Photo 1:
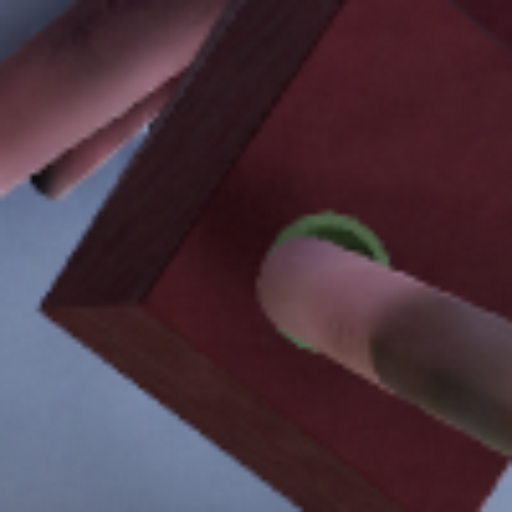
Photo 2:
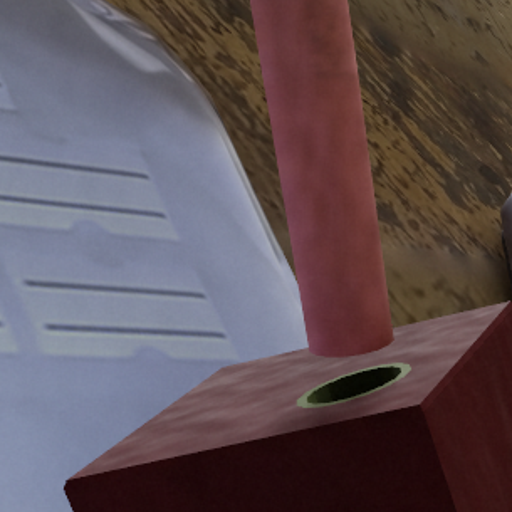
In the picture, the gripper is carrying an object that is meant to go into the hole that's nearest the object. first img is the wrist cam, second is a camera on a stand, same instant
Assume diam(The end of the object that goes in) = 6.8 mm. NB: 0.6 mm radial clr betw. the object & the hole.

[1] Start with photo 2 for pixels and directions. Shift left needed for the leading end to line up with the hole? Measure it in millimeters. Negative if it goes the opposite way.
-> 0.7
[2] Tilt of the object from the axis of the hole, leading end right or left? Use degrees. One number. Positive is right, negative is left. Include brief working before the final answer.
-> Leading end at (353, 355)
20 mm back along its center line: (314, 101)
If it were straight, that would be at (268, 108)
The difference has a component of 45.1 px right
At about 13.47 px/mm, that's 45.1 / 13.47 = 3.3 mm
Its rear end leans asin(3.3 / 20) = 9° that way, so its leading end points left
So: -9
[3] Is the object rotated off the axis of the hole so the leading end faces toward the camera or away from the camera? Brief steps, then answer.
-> If it were straight, the object would be seen about 78° from end-on
It's seen about 73° from end-on
Its rear end leans 78 - 73 = 5° toward the camera, so its leading end points away from the camera
So: away
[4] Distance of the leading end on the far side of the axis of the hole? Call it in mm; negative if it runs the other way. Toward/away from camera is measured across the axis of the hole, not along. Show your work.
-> Photo 2: leading end at (353, 355), hole at (353, 384)
Photo 1: leading end at (300, 283), hole at (327, 282)
Let g be the gap along the axis, d the offset away from photo 2's camera, and s the offset to the right in photo 2
s ≈ 0.7 mm
In photo 2 it looks 2.2 mm out along the axis: 0.98 g + 0.22 d = 2.2
In photo 1 it looks -1.8 mm out along the axis: 0.37 g + 0.9 d - 0.24 s = -1.8
Solving: g = 2.9 mm, d = -3.0 mm
So: -3.0
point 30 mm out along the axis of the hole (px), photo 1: (505, 271)
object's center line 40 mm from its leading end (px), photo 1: (463, 364)
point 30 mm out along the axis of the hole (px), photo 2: (227, 19)
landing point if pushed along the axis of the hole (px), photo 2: (365, 390)
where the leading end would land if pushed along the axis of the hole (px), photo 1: (285, 284)
